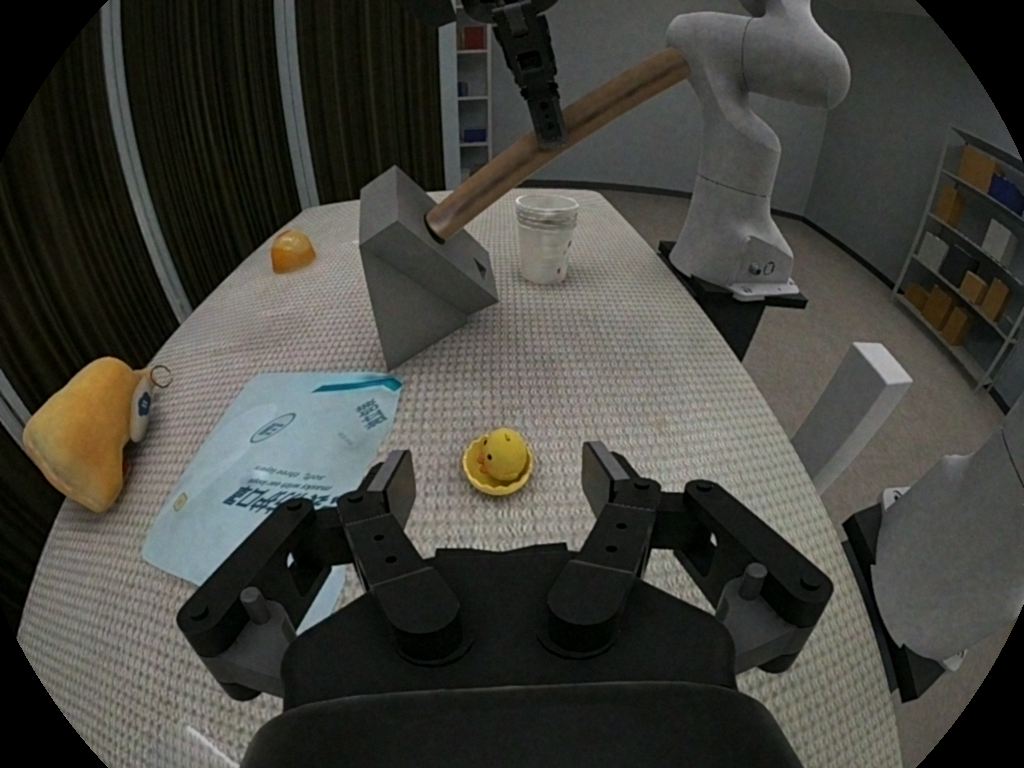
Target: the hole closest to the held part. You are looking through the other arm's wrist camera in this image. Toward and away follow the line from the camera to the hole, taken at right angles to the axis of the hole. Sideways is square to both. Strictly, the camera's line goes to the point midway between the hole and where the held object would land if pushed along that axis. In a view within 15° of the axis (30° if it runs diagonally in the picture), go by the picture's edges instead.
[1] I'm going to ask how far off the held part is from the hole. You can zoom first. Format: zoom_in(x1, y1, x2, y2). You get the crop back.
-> zoom_in(410, 80, 590, 260)
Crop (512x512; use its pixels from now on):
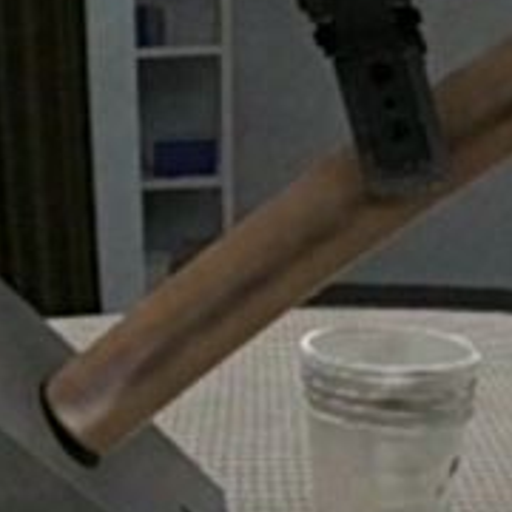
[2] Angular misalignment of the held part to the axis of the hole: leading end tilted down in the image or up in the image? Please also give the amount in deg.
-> down, 11 deg
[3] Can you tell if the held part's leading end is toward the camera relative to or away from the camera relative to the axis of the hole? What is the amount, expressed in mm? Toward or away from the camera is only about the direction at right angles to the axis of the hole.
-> Unclear from this view: probably between 3 mm toward and 7 mm away. A closer look or another angle would help.
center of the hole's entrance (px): (70, 423)
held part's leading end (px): (77, 419)
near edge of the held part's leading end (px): (61, 428)
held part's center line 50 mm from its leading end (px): (206, 313)
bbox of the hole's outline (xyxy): [38, 379, 100, 469]
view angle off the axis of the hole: 68 deg
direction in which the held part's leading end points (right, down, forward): [-0.78, 0.45, 0.43]
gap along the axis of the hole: 3 mm
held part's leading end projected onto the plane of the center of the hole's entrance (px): (69, 423)
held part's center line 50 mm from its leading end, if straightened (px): (223, 339)
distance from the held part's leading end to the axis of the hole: 0 mm
